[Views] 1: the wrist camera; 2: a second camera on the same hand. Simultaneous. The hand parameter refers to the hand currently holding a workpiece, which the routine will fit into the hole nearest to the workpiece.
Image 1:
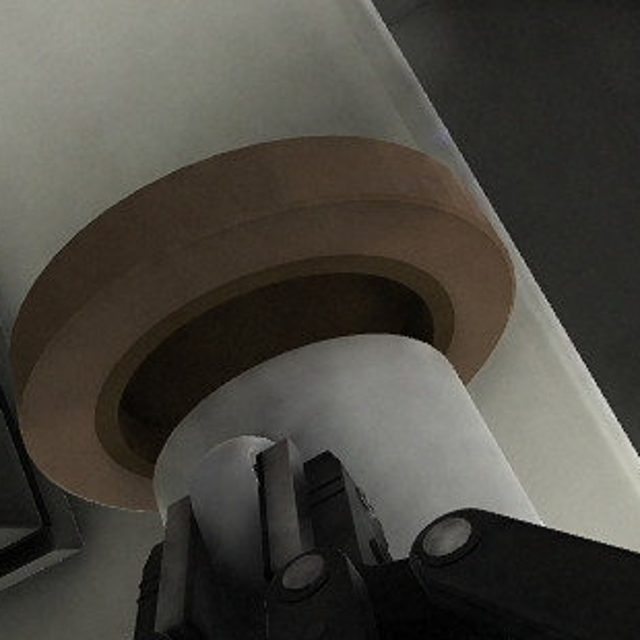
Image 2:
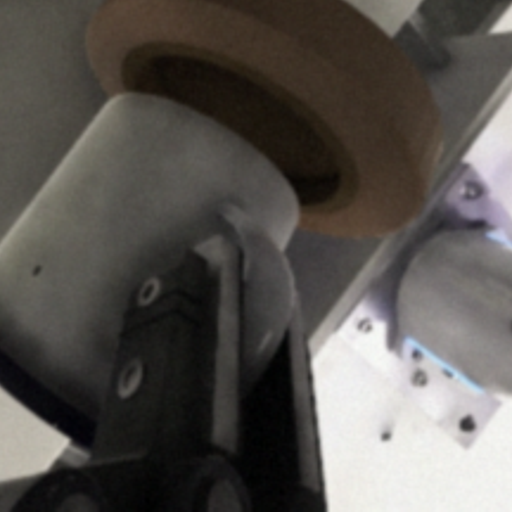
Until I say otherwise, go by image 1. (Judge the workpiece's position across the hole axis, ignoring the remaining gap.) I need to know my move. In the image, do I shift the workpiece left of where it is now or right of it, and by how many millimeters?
Left of it, 1.1 mm
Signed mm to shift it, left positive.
1.1 mm
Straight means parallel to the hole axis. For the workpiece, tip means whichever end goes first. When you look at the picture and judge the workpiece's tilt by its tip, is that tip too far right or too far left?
The tip is too far left.
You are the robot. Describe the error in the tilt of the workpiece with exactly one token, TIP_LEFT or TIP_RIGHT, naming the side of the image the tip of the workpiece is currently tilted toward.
TIP_LEFT
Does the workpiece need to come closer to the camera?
Yes.
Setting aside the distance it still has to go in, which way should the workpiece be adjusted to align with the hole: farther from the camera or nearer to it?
Nearer
